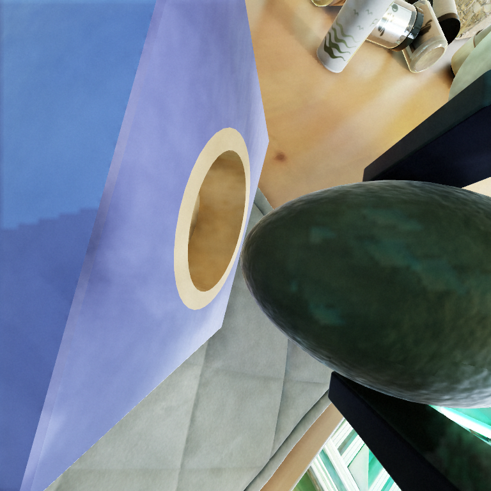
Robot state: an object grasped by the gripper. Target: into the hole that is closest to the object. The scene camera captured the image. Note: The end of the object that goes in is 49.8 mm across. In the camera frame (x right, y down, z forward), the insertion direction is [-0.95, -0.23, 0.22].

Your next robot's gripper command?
Shift the object 7.0 mm up in the image and 3.1 mm away from the camera. Then slide it straight in.
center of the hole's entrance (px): (224, 224)
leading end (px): (242, 249)
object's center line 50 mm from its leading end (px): (400, 285)
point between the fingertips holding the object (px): (367, 280)
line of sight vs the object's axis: 78°
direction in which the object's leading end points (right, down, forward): [-0.95, -0.22, 0.20]
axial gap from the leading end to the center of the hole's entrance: 9.8 mm
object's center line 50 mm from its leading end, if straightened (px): (400, 288)
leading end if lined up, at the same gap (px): (249, 230)
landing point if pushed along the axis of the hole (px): (216, 242)
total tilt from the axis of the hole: 1°
